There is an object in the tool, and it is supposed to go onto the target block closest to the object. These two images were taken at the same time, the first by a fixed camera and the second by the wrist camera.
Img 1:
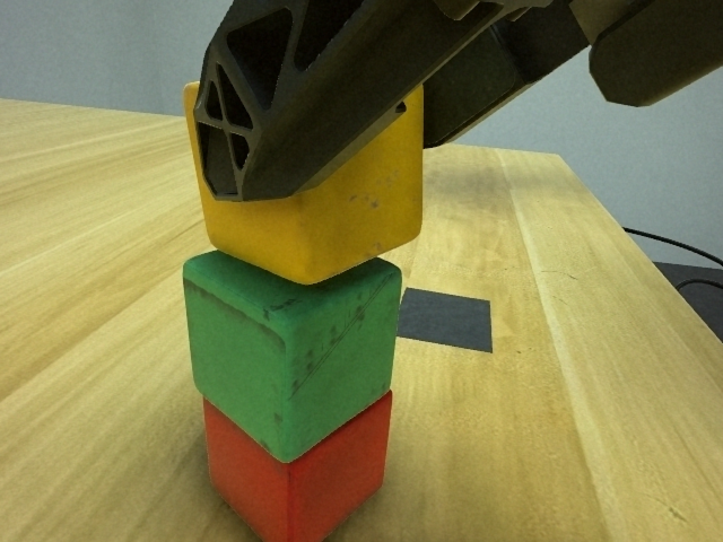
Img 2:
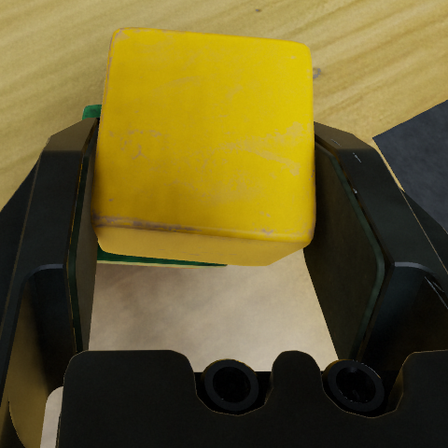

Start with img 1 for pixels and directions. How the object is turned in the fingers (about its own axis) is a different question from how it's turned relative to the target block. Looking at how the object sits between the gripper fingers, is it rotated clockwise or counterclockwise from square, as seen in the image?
Clockwise
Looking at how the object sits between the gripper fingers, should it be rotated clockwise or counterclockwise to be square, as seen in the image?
Counterclockwise
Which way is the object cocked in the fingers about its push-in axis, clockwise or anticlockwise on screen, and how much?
clockwise, 6°
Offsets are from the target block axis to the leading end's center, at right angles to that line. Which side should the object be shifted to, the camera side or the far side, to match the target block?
The camera side, 6 mm.
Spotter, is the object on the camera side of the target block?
No
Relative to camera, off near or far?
Far
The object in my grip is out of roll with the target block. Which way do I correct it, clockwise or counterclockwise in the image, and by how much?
Counterclockwise, by 2°.
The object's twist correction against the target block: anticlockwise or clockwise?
The twist correction is anticlockwise.
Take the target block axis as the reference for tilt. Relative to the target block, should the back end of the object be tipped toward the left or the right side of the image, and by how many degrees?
Toward the right side, 6 degrees
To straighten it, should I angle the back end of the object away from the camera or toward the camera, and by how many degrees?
Toward the camera, 2 degrees
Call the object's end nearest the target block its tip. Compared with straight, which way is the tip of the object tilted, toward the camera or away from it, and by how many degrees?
Toward the camera, 2°
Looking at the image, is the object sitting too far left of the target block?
No
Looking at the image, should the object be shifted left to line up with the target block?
Yes
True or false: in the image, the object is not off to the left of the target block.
True
